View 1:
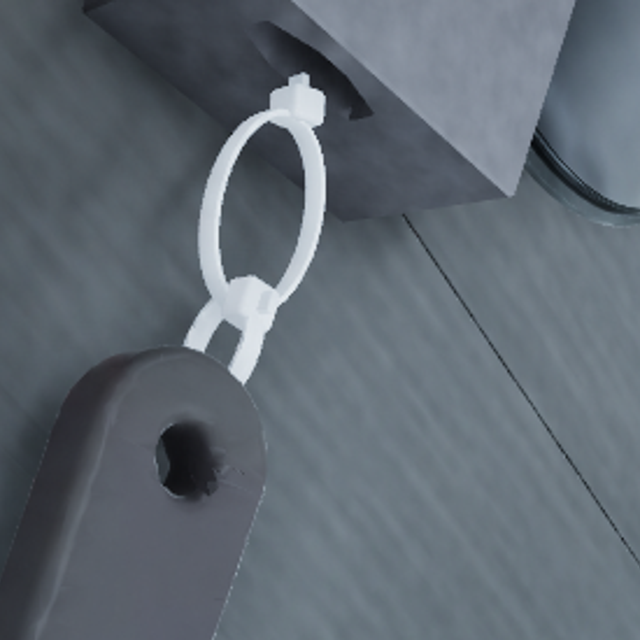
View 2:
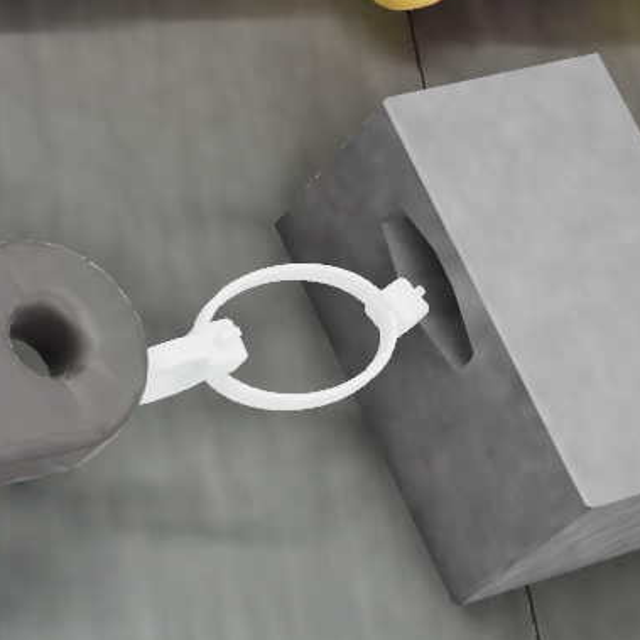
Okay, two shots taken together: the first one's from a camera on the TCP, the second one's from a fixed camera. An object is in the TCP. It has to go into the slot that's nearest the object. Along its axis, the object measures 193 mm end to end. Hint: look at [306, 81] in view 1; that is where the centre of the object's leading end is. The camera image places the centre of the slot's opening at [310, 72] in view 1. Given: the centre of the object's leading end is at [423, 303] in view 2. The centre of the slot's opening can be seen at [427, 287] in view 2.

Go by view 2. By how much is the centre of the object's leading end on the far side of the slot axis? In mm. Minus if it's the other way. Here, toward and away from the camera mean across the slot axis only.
1.1
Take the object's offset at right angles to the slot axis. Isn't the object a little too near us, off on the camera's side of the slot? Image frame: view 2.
No
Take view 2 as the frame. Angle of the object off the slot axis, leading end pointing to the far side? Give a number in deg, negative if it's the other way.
2
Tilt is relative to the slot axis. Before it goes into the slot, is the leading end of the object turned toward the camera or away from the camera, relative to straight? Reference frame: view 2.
away
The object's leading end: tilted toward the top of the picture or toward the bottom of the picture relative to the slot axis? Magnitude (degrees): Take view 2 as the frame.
0 degrees
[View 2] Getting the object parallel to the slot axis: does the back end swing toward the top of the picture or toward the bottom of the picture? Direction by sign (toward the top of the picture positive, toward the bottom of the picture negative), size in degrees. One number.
0
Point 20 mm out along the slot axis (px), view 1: [250, 232]
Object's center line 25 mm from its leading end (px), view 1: [240, 280]
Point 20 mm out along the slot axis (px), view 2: [266, 328]
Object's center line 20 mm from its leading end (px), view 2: [267, 341]
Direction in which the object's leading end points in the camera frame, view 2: [0.88, -0.19, 0.44]
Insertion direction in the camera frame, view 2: [0.89, -0.20, 0.41]
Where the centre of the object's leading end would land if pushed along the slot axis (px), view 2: [424, 303]
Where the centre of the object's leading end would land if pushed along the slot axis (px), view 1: [306, 80]
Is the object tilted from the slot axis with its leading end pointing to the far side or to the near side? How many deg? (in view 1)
Far side, 2 degrees
